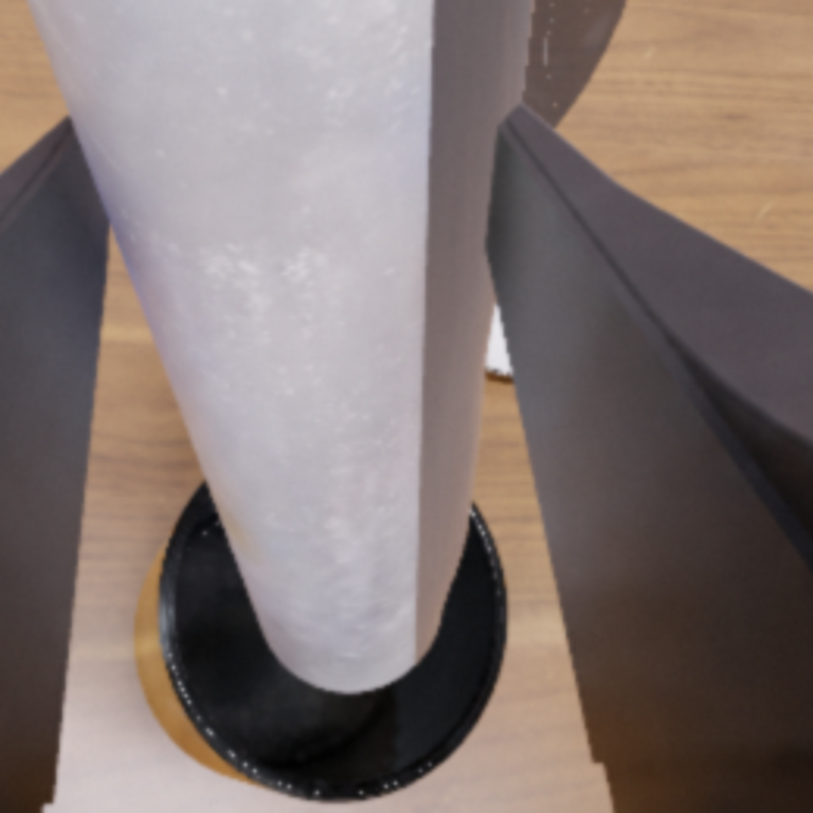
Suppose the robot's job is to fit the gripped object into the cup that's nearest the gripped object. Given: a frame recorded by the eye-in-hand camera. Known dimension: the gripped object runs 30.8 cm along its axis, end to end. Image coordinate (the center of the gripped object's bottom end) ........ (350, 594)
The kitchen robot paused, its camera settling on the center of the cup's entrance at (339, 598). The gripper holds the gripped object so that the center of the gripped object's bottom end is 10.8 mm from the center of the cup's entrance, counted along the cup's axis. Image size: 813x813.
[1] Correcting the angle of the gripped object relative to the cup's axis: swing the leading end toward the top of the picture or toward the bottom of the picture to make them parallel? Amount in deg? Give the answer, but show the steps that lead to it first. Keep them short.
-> Leading end at (350, 594)
50 mm back along its center line: (341, 523)
If it were straight, that would be at (405, 569)
The difference has a component of 46.5 px toward the top of the picture
At about 4.99 px/mm, that's 46.5 / 4.99 = 9.3 mm
Its rear end leans asin(9.3 / 50) = 11° that way, so its leading end points toward the bottom of the picture
So: Up, 11 degrees
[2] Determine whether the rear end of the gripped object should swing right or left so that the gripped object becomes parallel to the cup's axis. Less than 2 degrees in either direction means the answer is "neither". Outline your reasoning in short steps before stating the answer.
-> Leading end at (350, 594)
50 mm back along its center line: (341, 523)
If it were straight, that would be at (405, 569)
The difference has a component of 59.9 px left
At about 4.65 px/mm, that's 59.9 / 4.65 = 12.9 mm
Its rear end leans asin(12.9 / 50) = 15° that way, so its leading end points right
So: Right
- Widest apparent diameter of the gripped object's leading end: 190 px
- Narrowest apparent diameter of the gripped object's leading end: 185 px
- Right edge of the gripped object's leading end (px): (442, 589)
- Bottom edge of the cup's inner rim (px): (339, 788)
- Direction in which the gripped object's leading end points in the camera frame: [0.04, 0.59, 0.80]
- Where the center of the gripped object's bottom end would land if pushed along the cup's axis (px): (340, 599)
